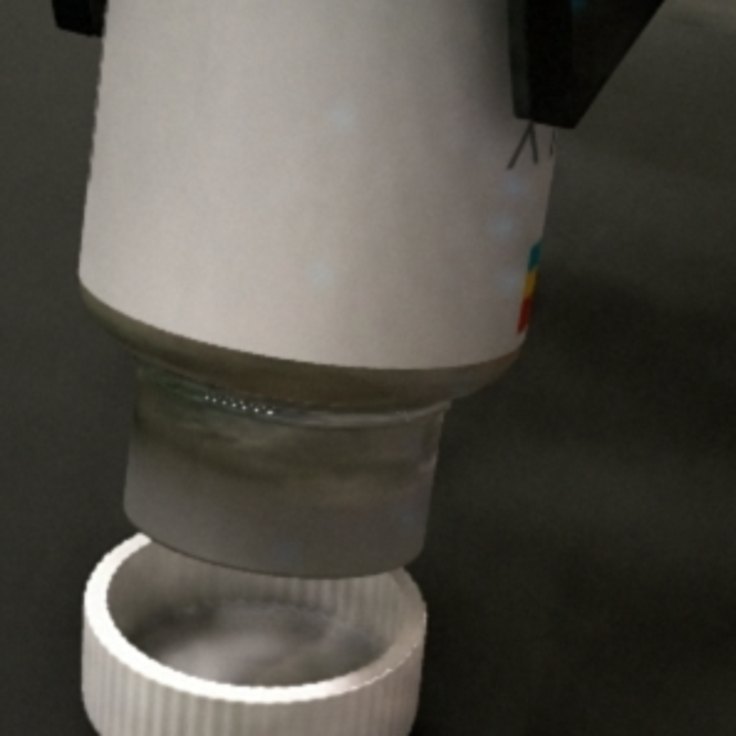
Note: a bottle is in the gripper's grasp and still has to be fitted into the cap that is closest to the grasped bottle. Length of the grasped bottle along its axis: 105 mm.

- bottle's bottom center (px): (274, 522)
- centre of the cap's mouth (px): (256, 601)
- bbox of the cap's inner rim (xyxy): [105, 522, 406, 688]
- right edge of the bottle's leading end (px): (423, 541)
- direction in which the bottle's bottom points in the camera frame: [-0.16, 0.92, 0.36]
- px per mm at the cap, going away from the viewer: 4.7
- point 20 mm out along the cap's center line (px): (266, 454)
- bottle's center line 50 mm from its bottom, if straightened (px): (302, 120)
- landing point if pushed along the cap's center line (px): (269, 589)
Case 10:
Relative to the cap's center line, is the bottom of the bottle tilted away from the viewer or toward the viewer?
toward
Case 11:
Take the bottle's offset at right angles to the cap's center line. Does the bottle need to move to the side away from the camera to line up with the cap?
No
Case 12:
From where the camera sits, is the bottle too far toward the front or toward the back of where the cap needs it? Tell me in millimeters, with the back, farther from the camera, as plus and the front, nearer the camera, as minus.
+2.7 mm
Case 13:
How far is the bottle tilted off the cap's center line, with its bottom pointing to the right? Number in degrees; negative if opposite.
-4
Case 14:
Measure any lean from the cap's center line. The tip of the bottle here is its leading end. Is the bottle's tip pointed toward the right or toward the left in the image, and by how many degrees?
Toward the left, 4°
